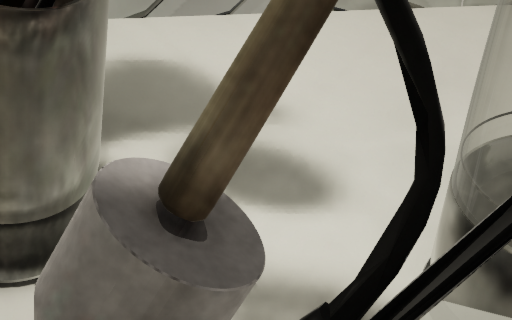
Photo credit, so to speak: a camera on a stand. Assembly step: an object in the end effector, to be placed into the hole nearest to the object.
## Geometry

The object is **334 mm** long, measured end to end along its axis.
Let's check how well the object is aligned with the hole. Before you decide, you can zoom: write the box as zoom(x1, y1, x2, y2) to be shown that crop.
zoom(110, 70, 340, 300)
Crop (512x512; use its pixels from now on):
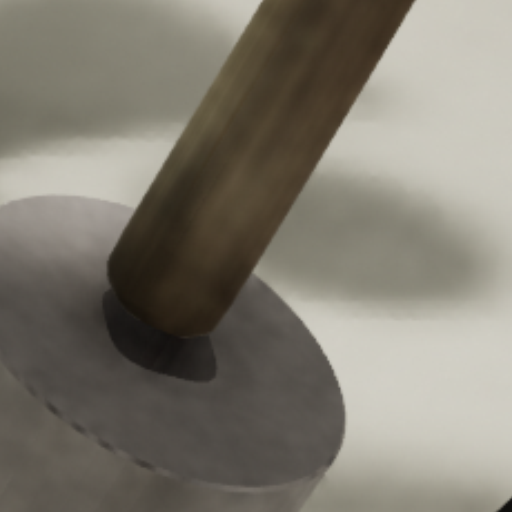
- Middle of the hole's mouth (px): (159, 334)
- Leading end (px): (151, 310)
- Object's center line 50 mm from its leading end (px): (311, 46)
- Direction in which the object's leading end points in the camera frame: [-0.51, 0.82, 0.28]
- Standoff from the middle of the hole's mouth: 3.3 mm
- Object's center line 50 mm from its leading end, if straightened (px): (301, 65)
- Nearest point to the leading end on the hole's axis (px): (169, 319)
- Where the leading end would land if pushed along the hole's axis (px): (142, 325)
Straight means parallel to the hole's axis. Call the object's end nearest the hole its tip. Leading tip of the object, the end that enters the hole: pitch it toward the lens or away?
Away
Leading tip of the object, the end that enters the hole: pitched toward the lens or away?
Toward the lens
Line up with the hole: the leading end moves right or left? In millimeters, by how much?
Right, 3.1 mm
